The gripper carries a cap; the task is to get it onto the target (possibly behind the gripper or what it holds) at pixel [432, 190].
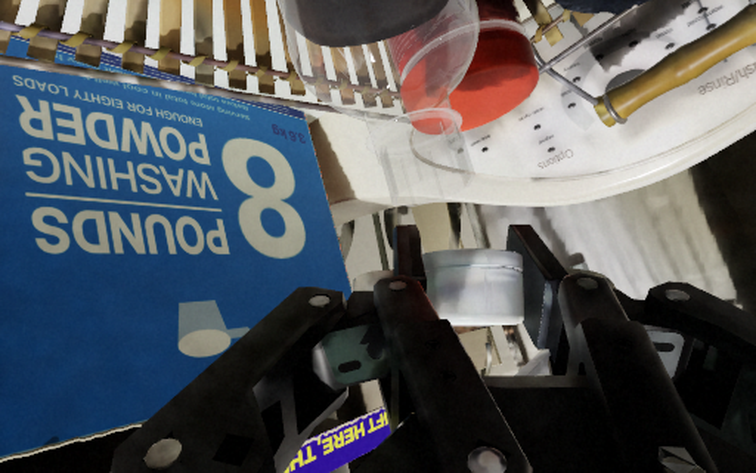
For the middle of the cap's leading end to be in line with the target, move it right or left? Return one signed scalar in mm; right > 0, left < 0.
-4.4
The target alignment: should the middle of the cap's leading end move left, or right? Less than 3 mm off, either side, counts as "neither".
left
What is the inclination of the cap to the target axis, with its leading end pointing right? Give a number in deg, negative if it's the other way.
15
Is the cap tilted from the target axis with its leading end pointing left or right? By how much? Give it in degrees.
right, 15°
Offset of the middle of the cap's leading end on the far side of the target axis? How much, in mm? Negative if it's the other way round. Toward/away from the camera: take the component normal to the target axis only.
2.9
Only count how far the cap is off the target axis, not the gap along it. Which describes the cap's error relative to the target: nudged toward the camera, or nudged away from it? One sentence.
It's nudged away from the camera.
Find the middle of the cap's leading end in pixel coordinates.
(468, 257)
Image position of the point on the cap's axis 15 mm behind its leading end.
(469, 308)
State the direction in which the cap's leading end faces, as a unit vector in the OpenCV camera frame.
[0.00, -0.98, 0.20]
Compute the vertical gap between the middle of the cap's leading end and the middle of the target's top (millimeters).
22.0 mm
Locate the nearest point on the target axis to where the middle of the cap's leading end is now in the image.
(453, 260)
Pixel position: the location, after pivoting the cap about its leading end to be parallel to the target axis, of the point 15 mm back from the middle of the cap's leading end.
(483, 306)
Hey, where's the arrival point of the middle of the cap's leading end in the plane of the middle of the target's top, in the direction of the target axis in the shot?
(447, 188)
